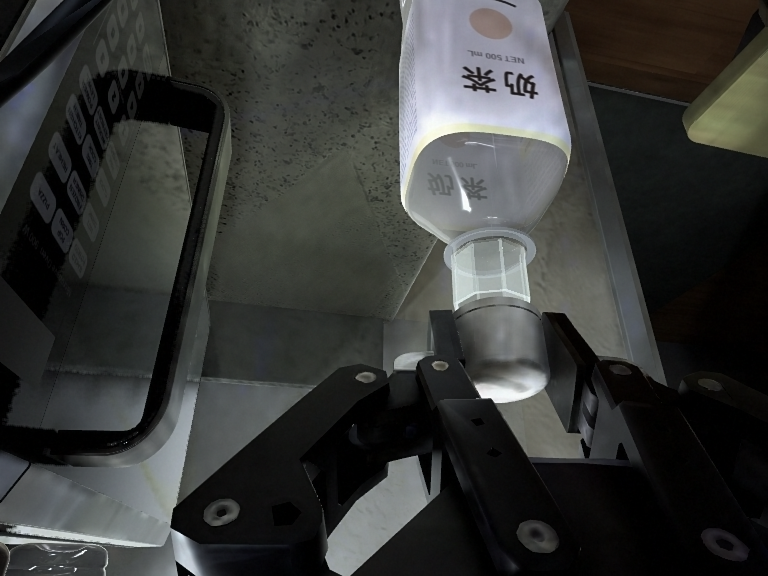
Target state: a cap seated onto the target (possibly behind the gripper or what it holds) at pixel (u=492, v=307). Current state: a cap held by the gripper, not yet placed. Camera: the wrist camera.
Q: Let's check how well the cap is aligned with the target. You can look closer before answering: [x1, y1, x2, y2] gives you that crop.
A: [420, 250, 570, 400]
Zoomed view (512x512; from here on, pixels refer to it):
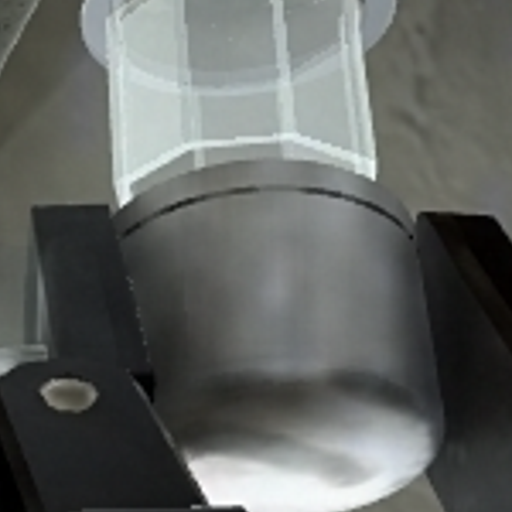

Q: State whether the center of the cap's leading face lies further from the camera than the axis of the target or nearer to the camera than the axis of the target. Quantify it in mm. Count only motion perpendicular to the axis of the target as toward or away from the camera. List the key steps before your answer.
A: Leading end at (252, 247), target at (247, 195)
Gap along the axis ≈ 4.4 mm
Pushed straight on, it lands at (248, 206)
Its miss has a component of 11.1 px further from the camera
Scale that way ≈ 4.37 px/mm
Offset = 11.1 / 4.37 = 2.5 mm
=> further, 2.5 mm

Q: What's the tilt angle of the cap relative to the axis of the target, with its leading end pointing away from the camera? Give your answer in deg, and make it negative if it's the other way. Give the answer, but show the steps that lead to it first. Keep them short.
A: If it were straight, the cap would be seen about 66° from end-on
It's seen about 59° from end-on
Its rear end leans 66 - 59 = 7° nearer to the camera, so its leading end points further from the camera
=> +7

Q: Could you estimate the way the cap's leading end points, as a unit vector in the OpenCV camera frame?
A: [0.04, -0.82, 0.58]

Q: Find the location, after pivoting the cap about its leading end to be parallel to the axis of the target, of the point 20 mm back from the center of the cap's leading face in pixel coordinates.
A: (271, 445)

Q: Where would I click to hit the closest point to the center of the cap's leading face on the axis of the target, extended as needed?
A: (251, 236)

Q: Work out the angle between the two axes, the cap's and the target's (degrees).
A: 7°
